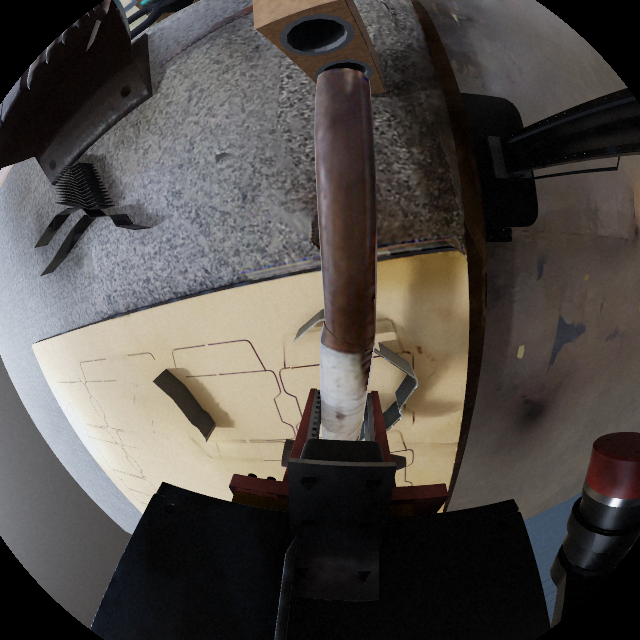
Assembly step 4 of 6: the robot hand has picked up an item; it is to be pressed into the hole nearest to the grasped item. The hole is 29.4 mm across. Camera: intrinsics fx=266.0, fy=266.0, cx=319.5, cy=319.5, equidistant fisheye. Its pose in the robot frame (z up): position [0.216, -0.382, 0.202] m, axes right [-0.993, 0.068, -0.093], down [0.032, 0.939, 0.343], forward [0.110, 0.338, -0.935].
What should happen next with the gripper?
Tilt the item's rear end 6° right, pivoting on its leading end. Move the item 8.5 mm left and 10.1 mm to the near side. Then push it straight in.

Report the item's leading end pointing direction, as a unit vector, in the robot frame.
[-0.06, -1.00, 0.00]

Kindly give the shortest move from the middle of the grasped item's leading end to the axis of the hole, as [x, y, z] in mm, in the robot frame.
[8.8, 0.5, 9.8]

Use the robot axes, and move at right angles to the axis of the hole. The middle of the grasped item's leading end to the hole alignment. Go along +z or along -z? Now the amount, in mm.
9.8 mm +z

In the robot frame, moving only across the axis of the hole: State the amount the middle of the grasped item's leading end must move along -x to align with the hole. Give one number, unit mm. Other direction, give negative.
-8.8

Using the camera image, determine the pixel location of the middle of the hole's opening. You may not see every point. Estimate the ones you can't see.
[317, 36]

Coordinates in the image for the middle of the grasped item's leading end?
[343, 80]

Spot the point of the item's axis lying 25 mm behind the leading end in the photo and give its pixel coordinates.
[344, 121]

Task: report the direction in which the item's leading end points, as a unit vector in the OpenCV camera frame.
[-0.01, -0.94, -0.34]

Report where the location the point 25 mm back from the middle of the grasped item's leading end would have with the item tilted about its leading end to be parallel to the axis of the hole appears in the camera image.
[350, 121]

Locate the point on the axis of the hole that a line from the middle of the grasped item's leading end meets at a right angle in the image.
[323, 72]

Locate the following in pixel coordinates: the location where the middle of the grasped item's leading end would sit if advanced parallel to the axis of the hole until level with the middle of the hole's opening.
[336, 45]
